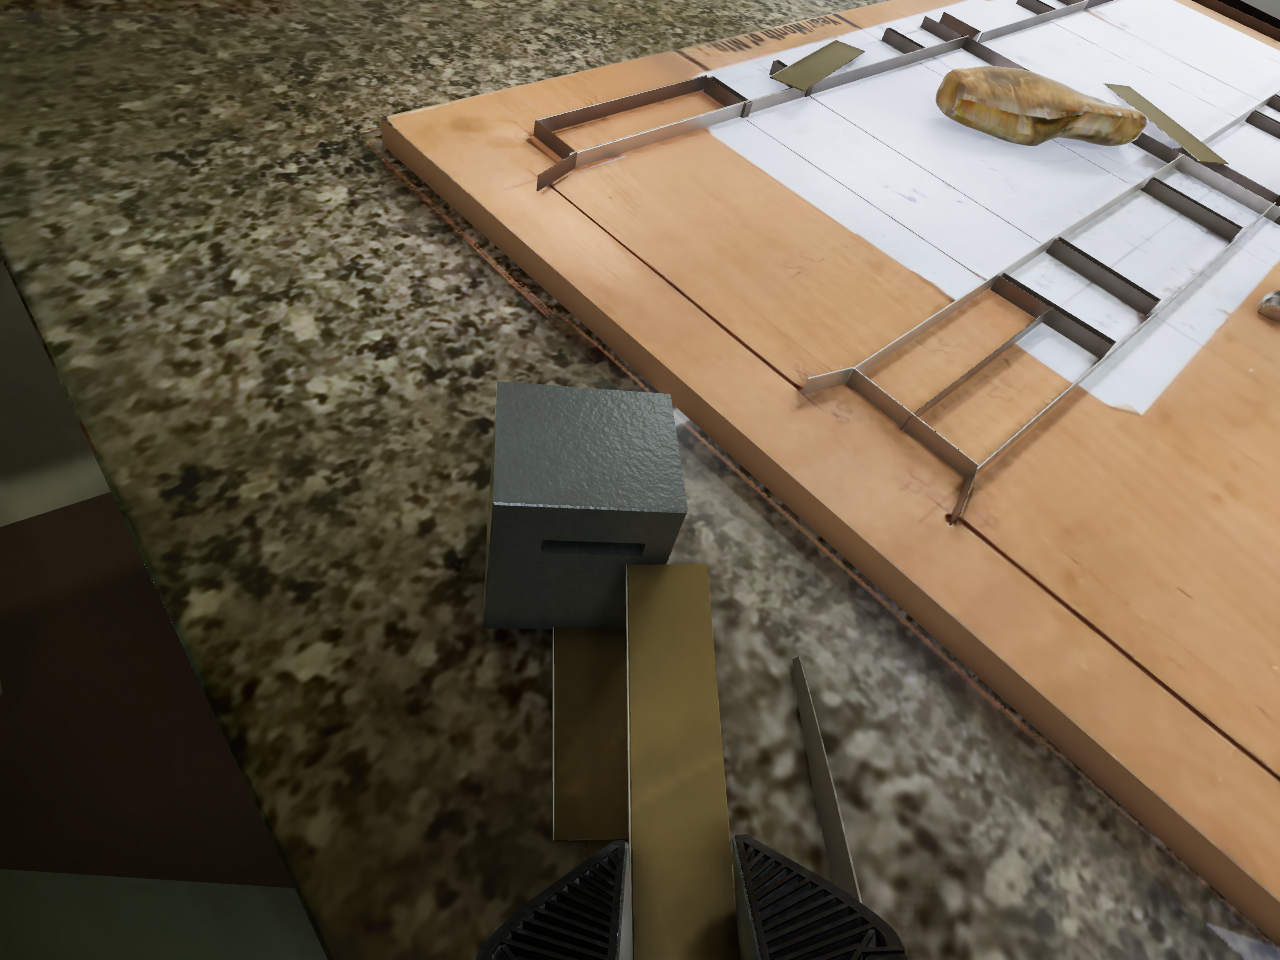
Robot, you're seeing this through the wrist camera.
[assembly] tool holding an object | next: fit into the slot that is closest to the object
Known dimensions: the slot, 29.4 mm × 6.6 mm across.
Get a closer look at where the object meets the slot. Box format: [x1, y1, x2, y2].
[480, 440, 910, 870]
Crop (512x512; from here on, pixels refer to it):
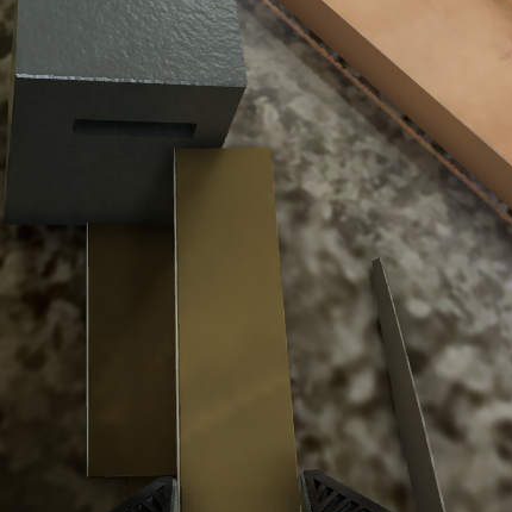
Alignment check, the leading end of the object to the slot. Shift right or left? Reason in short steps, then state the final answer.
Leading end at (221, 148), slot at (134, 129)
Gap along the axis ≈ 1.9 mm
Pushed straight in, it lands at (220, 142)
Its miss has a component of 84.7 px right
Scale that way ≈ 4.13 px/mm
Offset = 84.7 / 4.13 = 20.5 mm
Answer: left
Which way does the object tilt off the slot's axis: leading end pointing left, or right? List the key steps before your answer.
Leading end at (221, 148)
50 mm back along its center line: (231, 350)
If it were straight, that would be at (246, 349)
The difference has a component of 14.8 px left
At about 4.69 px/mm, that's 14.8 / 4.69 = 3.2 mm
Its back end leans asin(3.2 / 50) = 4° that way, so its leading end points right
Answer: right
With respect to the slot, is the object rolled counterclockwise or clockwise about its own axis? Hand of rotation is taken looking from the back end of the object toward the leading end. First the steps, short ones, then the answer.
Across its leading end, its midline runs from (174, 149) to (269, 148)
Matched to the slot, that would run from (175, 145) to (267, 152)
So it's rolled about 11° counterclockwise
Answer: counterclockwise
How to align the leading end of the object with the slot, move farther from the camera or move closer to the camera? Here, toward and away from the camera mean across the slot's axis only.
closer
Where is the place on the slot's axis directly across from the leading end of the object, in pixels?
(135, 135)
